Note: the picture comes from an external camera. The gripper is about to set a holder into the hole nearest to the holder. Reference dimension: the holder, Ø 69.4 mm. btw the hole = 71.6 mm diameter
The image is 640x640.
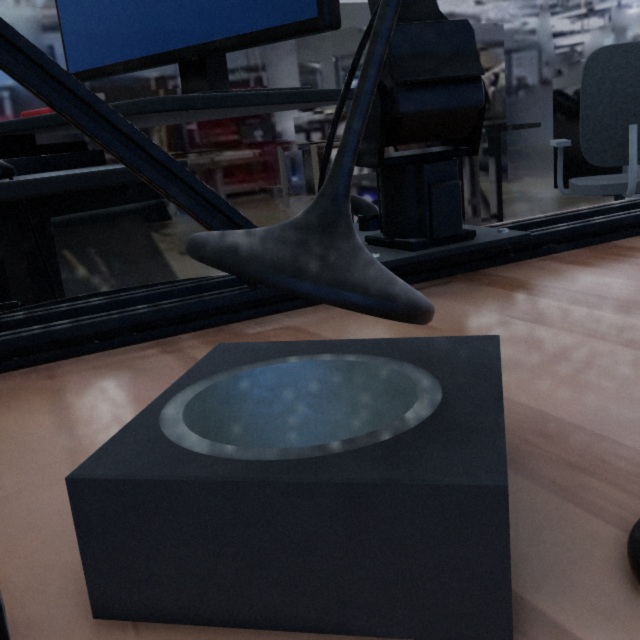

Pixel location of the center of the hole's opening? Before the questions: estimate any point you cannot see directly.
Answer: (300, 397)
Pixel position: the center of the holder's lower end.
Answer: (308, 287)
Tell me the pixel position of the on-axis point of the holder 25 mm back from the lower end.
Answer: (334, 197)
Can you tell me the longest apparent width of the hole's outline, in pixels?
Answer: 237
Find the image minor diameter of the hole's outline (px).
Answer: 85
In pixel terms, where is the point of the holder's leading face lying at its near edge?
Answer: (318, 302)
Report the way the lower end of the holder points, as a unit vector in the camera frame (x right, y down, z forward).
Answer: [-0.28, 0.95, 0.12]
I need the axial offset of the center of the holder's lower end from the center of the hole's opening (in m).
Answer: 0.0369
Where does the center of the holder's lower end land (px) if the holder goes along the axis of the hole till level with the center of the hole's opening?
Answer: (321, 413)
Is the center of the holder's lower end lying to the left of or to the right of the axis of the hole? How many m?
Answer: 0.0055 m right
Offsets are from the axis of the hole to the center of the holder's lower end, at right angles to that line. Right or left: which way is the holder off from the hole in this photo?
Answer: It's off to the right.
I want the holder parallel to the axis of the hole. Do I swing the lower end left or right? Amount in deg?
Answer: 22 degrees right
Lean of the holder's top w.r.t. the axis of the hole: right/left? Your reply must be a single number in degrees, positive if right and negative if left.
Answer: 22
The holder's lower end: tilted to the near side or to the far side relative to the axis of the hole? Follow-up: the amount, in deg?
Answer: 7 degrees to the near side
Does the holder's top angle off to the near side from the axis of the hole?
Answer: no
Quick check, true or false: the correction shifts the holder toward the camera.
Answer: False
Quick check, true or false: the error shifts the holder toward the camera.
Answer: True
